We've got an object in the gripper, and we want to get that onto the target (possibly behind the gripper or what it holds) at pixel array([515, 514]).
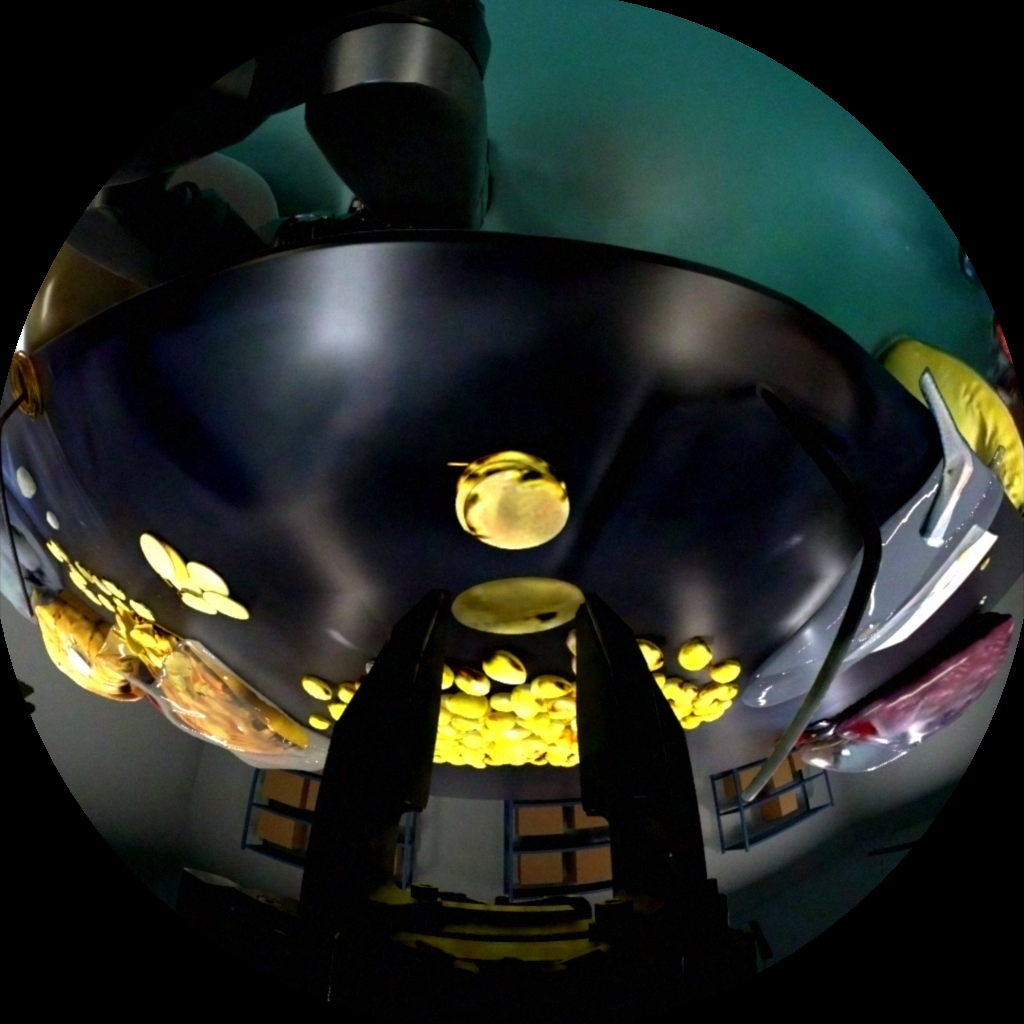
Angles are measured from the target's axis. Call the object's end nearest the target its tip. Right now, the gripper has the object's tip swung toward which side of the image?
Left

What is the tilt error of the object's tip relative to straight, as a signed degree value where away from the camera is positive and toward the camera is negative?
-11.8°

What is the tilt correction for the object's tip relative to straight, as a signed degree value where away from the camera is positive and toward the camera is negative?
+11.8°

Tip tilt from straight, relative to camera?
11.8° toward the camera.
